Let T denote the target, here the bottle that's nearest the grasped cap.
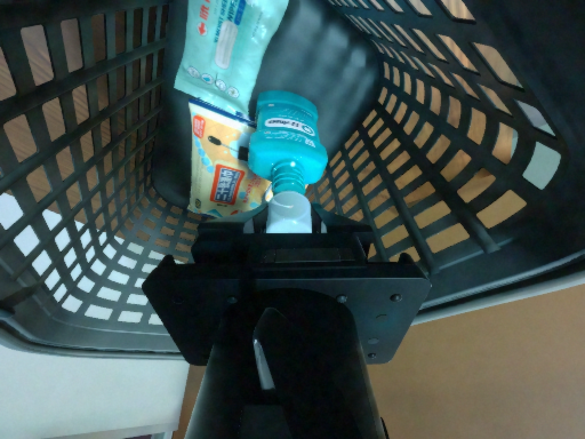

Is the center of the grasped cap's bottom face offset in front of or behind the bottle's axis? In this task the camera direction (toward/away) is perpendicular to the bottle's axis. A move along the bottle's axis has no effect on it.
Behind
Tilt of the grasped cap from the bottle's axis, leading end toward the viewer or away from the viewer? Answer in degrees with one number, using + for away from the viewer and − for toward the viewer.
+2
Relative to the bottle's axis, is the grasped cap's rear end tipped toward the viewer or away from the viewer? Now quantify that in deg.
2° toward
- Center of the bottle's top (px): [288, 195]
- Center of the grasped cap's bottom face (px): [289, 204]
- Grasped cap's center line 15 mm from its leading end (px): [288, 218]
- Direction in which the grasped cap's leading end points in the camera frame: [-0.01, -0.75, 0.66]
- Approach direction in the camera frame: [-0.03, -0.78, 0.63]
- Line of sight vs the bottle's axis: 45°
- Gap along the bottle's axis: 7.6 mm
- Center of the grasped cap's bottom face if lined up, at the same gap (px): [288, 202]
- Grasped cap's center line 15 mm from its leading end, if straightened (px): [289, 219]
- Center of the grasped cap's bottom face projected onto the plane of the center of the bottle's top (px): [288, 198]
